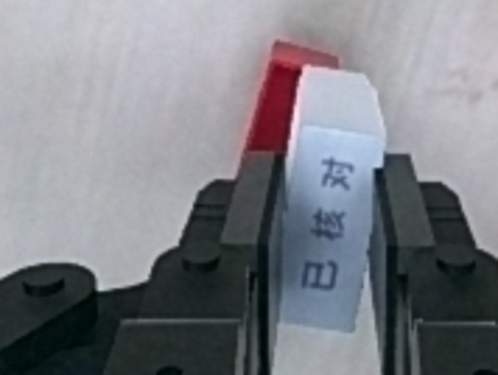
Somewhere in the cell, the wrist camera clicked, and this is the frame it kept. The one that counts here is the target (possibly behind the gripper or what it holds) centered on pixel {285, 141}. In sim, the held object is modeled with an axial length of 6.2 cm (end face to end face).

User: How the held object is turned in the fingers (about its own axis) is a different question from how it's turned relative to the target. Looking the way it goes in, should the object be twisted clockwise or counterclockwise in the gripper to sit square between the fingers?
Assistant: It should be twisted counterclockwise in the gripper.
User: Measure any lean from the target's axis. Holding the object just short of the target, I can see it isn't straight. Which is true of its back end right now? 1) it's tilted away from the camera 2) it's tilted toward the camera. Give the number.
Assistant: 2
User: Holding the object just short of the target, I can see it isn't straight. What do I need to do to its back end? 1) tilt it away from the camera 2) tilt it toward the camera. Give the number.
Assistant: 1
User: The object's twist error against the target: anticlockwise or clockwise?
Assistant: The twist error is anticlockwise.
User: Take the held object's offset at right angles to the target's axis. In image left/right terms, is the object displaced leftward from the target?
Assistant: No
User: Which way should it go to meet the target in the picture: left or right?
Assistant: Left
